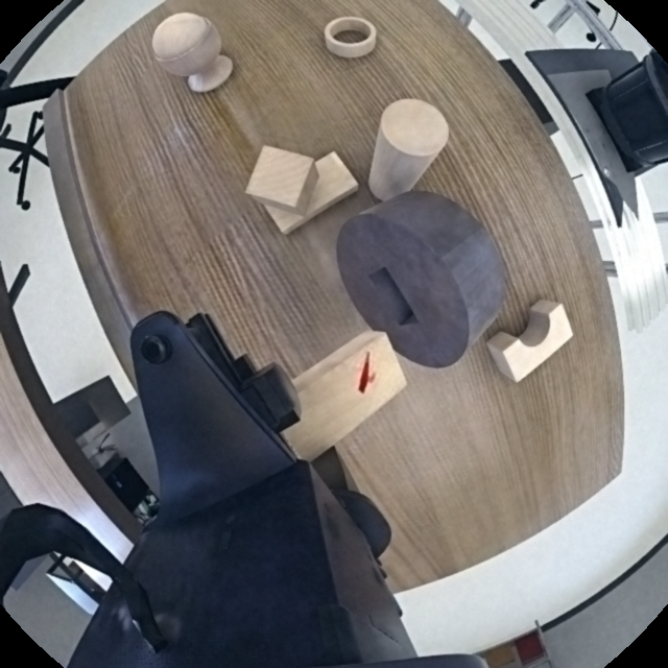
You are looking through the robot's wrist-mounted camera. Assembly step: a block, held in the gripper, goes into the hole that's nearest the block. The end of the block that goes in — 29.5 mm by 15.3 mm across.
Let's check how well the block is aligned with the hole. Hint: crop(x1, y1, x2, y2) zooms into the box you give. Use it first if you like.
crop(230, 230, 530, 530)
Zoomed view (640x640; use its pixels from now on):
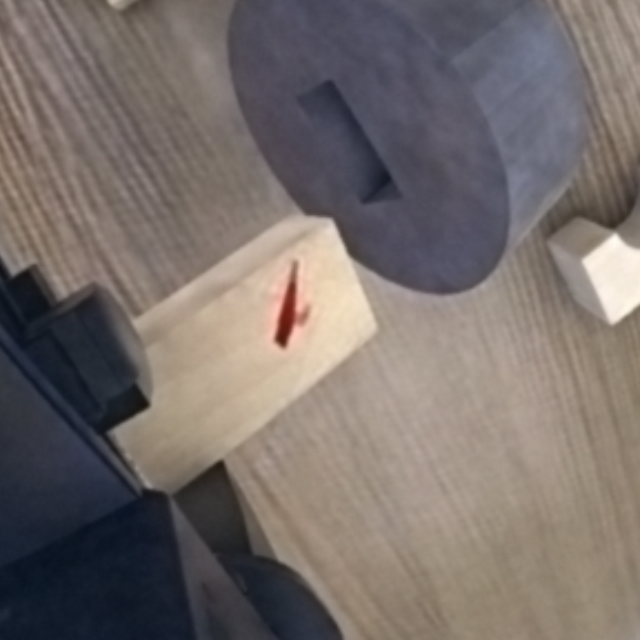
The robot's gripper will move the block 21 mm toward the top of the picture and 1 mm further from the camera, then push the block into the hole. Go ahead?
No. Swing the block's back end 2° toward the bottom of the picture and 4° further from the camera, pivoting on its leading end. Twist it 10° anticlockwise, as seen from its back end. Then make that move, and slide it straight in.
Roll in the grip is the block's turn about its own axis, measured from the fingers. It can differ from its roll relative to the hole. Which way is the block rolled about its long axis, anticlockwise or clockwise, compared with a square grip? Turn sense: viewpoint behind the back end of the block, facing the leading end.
clockwise
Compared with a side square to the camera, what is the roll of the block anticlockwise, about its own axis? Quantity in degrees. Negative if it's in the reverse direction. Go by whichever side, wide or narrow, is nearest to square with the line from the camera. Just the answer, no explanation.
-29
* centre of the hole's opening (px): (348, 145)
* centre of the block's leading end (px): (336, 271)
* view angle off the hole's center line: 58°
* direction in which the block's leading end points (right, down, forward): [0.77, -0.51, 0.38]
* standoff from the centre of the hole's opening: 24 mm
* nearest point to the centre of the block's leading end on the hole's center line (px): (276, 199)
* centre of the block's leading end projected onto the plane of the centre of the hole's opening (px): (405, 211)
